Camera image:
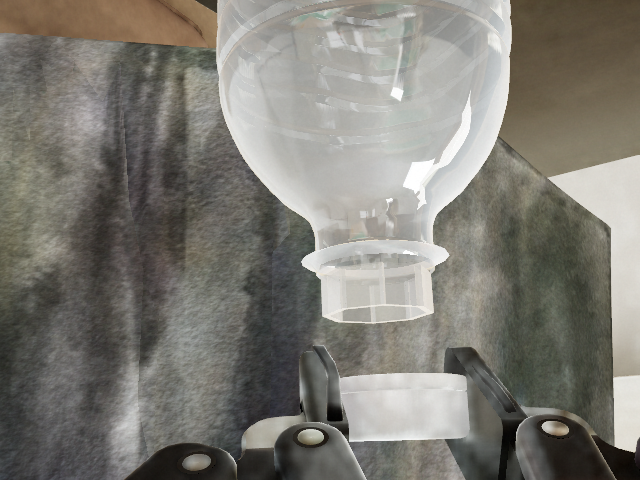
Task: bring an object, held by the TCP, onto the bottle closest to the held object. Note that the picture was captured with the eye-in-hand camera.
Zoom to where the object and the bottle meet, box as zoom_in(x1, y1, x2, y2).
zoom_in(300, 230, 550, 480)
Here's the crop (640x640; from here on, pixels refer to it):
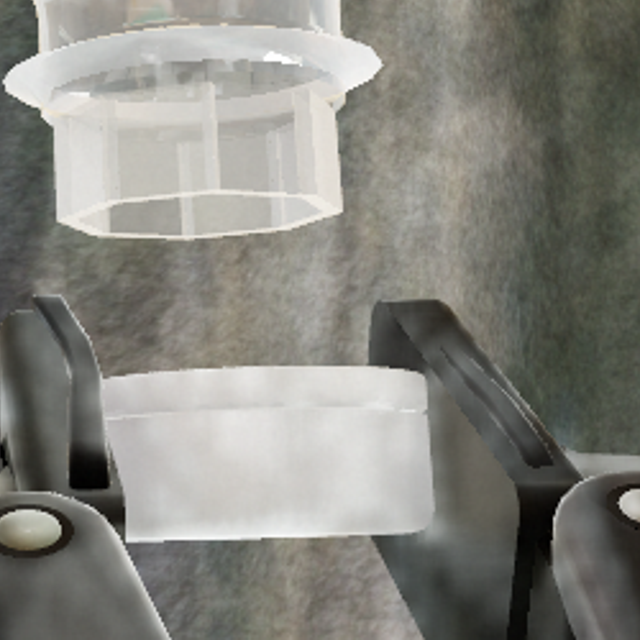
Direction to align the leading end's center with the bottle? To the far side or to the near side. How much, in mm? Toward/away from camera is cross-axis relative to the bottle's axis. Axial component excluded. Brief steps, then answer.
Leading end at (247,382), bottle at (201,216)
Gap along the axis ≈ 13.2 mm
Pushed straight on, it lands at (237,222)
Its miss has a component of 7.2 px to the far side
Scale that way ≈ 2.04 px/mm
Offset = 7.2 / 2.04 = 3.5 mm
So: near side, 3.5 mm
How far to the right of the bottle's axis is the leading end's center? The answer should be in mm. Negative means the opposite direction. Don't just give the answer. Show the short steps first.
Leading end at (247,382), bottle at (201,216)
Gap along the axis ≈ 13.2 mm
Pushed straight on, it lands at (237,222)
Its miss has a component of 35.5 px right
Scale that way ≈ 12.12 px/mm
Offset = 35.5 / 12.12 = 2.9 mm
So: +2.9
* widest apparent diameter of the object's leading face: 353 px
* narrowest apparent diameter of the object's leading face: 30 px
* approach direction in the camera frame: [-0.04, -0.96, 0.27]
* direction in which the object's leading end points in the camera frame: [-0.03, -0.96, 0.27]
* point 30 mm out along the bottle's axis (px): (223,598)
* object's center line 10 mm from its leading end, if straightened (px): (255,508)
